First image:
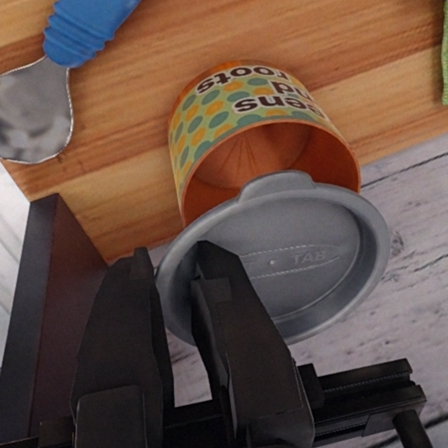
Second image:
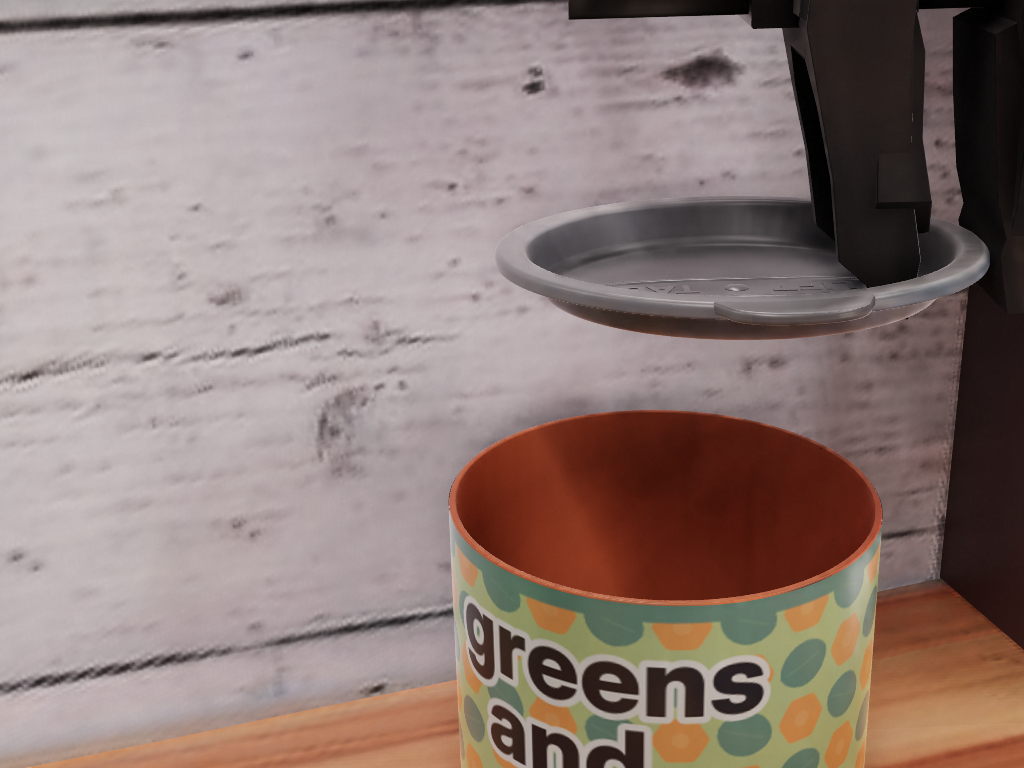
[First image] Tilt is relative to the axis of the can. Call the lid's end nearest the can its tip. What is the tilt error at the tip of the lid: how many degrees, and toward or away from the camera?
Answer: 5° toward the camera
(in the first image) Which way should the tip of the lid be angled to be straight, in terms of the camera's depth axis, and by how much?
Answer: Away from the camera, 5°
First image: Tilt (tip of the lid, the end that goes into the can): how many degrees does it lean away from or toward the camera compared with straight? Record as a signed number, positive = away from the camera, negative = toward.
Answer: -5°
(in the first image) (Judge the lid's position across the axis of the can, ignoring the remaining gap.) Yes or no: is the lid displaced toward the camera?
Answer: Yes
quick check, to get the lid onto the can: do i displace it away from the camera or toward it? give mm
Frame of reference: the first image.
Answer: away from the camera, 7 mm
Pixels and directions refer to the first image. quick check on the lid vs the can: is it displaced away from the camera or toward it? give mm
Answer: toward the camera, 7 mm
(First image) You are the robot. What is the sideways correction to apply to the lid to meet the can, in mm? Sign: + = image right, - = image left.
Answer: +7 mm
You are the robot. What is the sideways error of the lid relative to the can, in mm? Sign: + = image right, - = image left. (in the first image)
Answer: -7 mm
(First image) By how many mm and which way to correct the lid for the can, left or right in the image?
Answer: 7 mm right
